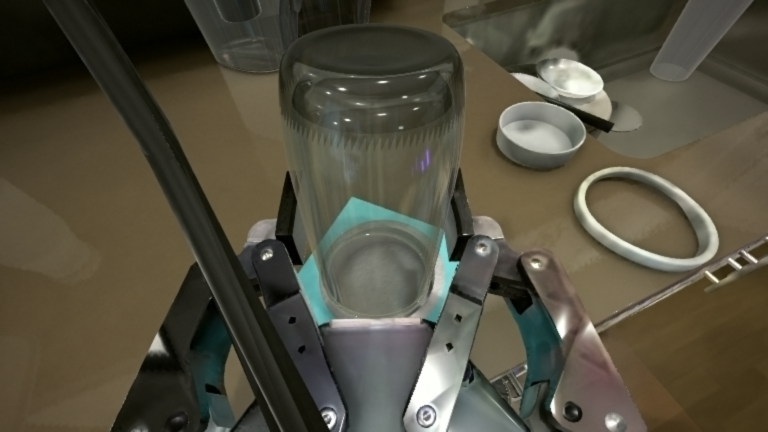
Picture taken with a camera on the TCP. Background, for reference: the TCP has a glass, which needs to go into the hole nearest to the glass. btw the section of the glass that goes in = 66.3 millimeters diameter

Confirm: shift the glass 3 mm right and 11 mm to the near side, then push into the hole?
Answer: Not yet. That move goes the wrong way. Swing the glass's tail end 5° left and 8° to the near side, pivoting on its bottom. Shift the glass 3 mm right and 11 mm to the far side. Then guide it straight in.

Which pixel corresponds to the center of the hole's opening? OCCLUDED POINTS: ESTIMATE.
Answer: [381, 270]

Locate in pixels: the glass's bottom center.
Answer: [376, 273]

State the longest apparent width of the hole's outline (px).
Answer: 106

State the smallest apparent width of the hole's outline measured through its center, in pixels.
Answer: 96

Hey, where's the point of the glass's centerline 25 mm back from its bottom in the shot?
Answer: [376, 246]

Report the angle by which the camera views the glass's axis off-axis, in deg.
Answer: 35

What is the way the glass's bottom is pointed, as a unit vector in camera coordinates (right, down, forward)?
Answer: [-0.01, 0.71, 0.71]

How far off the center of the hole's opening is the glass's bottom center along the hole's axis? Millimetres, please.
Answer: 19 mm

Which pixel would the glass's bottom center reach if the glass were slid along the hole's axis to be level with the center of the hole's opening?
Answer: [378, 286]

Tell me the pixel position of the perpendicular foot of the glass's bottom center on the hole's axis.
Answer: [379, 256]
